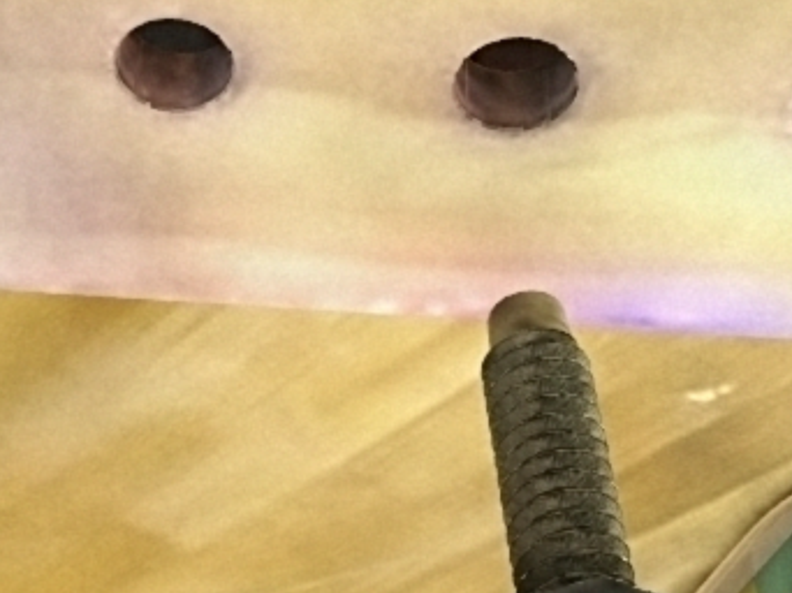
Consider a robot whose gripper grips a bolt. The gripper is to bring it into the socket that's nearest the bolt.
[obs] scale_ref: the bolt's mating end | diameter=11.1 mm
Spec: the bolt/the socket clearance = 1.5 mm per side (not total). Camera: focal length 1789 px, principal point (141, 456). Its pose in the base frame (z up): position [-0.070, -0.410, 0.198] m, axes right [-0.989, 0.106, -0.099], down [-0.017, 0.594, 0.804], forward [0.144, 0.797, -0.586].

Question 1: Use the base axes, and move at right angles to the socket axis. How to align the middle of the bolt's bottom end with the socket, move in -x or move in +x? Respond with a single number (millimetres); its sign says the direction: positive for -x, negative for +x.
-0.4
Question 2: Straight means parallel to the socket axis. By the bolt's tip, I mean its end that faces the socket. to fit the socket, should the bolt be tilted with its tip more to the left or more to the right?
right
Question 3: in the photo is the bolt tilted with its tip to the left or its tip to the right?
left
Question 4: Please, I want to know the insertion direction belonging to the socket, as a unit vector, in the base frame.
[0.00, 0.00, -1.00]
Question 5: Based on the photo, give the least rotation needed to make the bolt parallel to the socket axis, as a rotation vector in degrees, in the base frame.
[-2, 6, 0]
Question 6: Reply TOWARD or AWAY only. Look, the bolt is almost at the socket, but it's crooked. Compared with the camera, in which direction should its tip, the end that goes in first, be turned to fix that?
TOWARD
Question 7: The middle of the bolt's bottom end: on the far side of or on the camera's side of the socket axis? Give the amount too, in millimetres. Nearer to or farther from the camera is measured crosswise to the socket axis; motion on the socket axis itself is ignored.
Far side, 2.1 mm
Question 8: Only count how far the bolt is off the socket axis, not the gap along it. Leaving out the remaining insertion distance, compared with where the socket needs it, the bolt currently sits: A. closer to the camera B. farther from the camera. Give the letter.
B
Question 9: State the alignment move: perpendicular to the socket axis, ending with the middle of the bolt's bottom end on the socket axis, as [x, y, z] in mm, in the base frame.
[0.4, -2.0, 0.0]
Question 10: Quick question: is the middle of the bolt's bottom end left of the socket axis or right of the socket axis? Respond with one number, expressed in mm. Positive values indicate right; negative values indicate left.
0.3
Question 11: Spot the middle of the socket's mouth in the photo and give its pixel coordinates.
(515, 85)
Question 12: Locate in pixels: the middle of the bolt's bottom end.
(525, 314)
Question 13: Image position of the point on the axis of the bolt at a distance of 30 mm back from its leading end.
(564, 536)
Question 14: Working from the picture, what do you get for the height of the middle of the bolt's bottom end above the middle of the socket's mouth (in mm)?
34.1 mm
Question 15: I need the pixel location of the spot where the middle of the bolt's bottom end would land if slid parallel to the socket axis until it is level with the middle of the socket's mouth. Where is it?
(517, 98)
